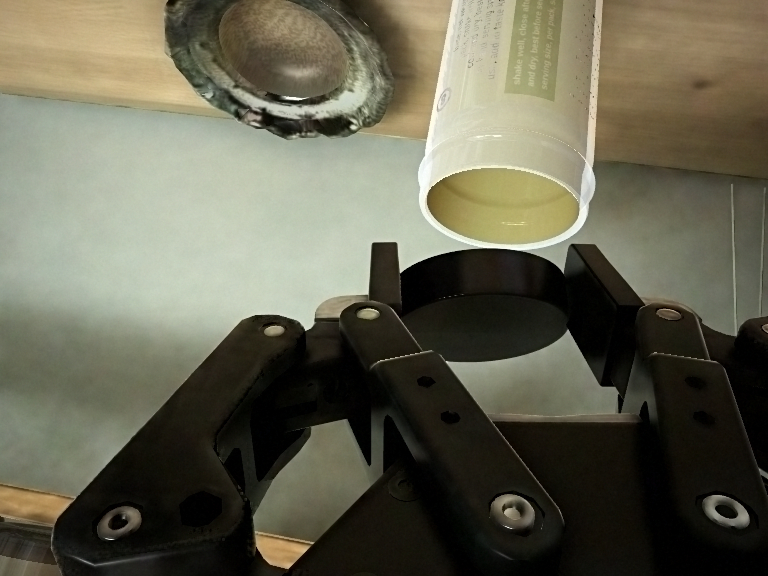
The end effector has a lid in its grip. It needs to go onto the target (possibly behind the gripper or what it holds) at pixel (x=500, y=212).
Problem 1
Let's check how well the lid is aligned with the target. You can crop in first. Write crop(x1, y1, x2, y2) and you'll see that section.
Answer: crop(330, 80, 670, 420)
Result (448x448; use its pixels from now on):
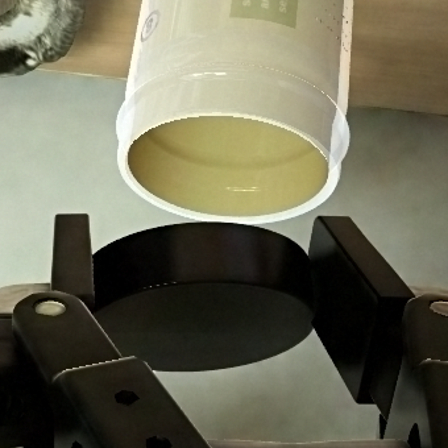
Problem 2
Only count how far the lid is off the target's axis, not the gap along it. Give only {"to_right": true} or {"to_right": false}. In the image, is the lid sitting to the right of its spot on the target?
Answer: {"to_right": false}
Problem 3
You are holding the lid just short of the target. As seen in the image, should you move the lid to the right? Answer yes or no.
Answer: Yes
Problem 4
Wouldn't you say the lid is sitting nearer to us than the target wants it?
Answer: No
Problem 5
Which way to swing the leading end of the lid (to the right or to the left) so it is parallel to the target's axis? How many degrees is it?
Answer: Right, 11 degrees
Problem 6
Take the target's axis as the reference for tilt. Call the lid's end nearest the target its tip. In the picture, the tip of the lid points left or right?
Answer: left
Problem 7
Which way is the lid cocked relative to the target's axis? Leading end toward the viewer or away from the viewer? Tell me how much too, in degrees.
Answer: Away, 4 degrees
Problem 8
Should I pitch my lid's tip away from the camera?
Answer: No.
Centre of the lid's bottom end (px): (191, 279)
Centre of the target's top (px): (224, 174)
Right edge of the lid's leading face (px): (308, 274)
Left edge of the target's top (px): (115, 163)
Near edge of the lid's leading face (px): (196, 220)
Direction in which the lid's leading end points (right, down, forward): [0.00, -0.89, 0.45]
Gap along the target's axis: 17 mm
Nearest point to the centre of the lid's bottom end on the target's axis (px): (215, 247)
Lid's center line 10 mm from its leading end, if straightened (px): (186, 321)
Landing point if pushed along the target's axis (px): (200, 212)
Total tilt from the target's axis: 11 degrees
